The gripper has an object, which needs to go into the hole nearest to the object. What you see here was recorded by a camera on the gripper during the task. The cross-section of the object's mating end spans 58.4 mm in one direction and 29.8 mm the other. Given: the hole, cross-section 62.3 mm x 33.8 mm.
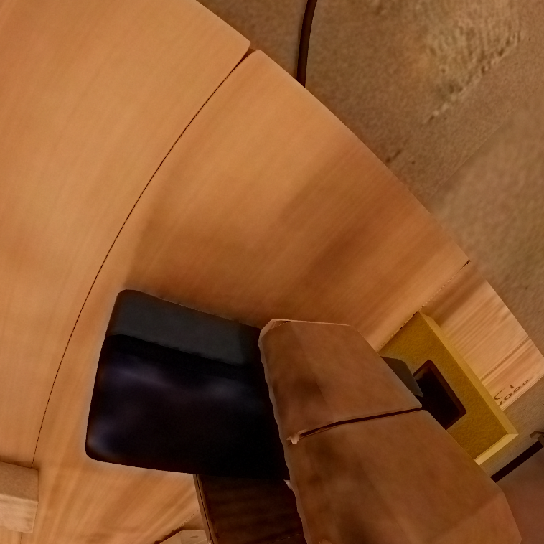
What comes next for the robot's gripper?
Tilt the object's rear end 12° toward the viewer, pivoting on its leading end. Move the object 8.9 mm away from the viewer. Then push it straight in.
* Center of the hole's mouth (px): (402, 423)
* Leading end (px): (384, 423)
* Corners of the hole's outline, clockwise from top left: (354, 431), (427, 364), (460, 413), (378, 478)
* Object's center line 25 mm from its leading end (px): (340, 419)
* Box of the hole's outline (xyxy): [354, 364, 460, 478]
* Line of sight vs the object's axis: 49°
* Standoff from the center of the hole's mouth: 28.9 mm
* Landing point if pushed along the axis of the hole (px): (416, 426)
